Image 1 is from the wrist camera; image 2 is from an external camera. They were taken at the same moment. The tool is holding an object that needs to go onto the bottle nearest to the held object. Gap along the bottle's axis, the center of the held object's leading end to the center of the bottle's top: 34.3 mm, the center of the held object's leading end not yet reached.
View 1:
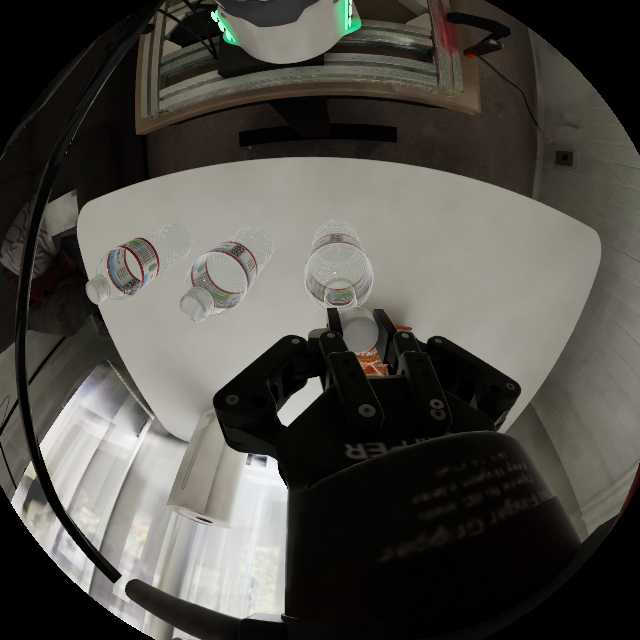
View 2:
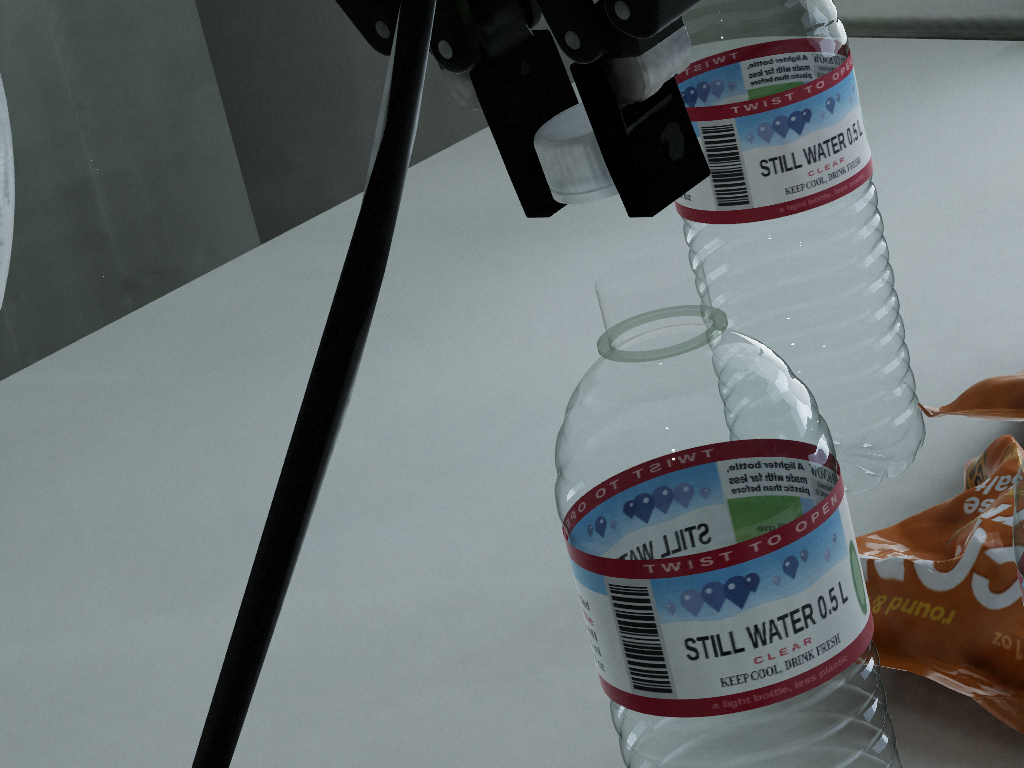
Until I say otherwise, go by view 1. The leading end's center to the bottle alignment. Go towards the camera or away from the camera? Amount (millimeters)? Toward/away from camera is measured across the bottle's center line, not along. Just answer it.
Towards, 7 mm
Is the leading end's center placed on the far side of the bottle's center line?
Yes
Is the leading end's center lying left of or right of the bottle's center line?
Right
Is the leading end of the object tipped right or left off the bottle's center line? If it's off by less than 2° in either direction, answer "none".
Left
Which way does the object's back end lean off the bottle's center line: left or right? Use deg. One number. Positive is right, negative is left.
5
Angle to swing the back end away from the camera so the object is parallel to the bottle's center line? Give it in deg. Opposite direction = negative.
6
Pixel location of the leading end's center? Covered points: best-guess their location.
(355, 325)
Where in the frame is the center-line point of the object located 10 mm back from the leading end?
(357, 332)
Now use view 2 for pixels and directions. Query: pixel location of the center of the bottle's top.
(661, 329)
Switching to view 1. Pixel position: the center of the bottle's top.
(339, 295)
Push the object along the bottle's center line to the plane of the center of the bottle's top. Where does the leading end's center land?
(351, 302)
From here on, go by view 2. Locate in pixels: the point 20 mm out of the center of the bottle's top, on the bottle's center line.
(642, 246)
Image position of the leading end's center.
(611, 174)
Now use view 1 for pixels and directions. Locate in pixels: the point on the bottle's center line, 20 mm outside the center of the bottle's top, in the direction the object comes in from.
(340, 307)
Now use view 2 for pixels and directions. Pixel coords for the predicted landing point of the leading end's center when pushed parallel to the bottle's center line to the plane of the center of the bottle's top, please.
(644, 316)
